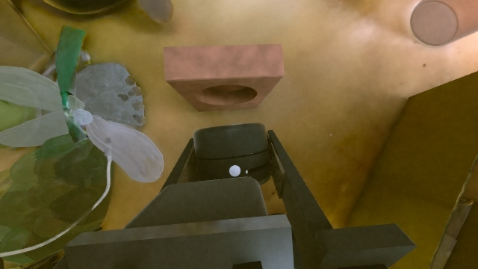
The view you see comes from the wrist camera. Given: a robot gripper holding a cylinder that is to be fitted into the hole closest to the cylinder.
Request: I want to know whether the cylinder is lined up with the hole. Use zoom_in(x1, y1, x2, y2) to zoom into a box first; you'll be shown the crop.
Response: zoom_in(120, 10, 350, 240)
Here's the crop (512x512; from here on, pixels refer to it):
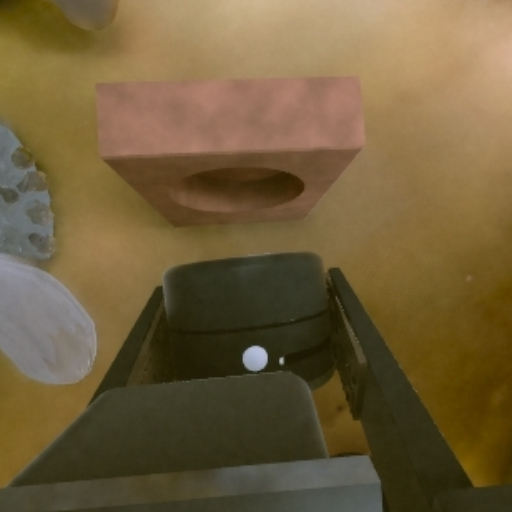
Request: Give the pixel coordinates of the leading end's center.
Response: x=243, y=259
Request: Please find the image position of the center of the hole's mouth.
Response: x=238, y=194
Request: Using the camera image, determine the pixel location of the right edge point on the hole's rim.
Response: x=303, y=190
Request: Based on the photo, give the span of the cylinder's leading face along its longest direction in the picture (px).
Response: 156 px
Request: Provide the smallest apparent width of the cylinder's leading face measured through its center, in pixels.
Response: 6 px
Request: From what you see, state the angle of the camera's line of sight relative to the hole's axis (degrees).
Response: 72.0°
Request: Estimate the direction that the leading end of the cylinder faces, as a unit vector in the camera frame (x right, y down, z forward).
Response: [-0.11, -0.99, -0.03]
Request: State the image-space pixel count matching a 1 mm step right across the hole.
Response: 2.4
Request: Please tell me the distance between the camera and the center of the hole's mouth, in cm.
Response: 13.5 cm
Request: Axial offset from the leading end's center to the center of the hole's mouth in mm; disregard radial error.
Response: 30.0 mm
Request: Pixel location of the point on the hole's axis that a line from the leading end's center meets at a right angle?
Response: x=243, y=264
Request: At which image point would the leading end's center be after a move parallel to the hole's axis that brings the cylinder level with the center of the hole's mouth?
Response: x=237, y=176
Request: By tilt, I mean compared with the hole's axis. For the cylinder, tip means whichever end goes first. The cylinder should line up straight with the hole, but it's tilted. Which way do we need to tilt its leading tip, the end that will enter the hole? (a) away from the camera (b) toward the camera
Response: a
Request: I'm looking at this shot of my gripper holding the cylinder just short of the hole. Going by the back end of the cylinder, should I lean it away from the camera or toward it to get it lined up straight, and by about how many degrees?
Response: Toward the camera, 4.2°
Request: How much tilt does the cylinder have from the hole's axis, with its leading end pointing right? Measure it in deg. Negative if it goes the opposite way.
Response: -2.4
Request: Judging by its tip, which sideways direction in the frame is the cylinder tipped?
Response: Left
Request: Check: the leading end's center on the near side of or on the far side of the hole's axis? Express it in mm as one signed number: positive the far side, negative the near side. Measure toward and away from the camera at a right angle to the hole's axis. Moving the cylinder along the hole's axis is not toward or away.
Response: -20.2
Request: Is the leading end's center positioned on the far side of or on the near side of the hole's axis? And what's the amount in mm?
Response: near side, 20.2 mm
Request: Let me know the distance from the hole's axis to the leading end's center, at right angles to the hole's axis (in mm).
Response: 20.2 mm
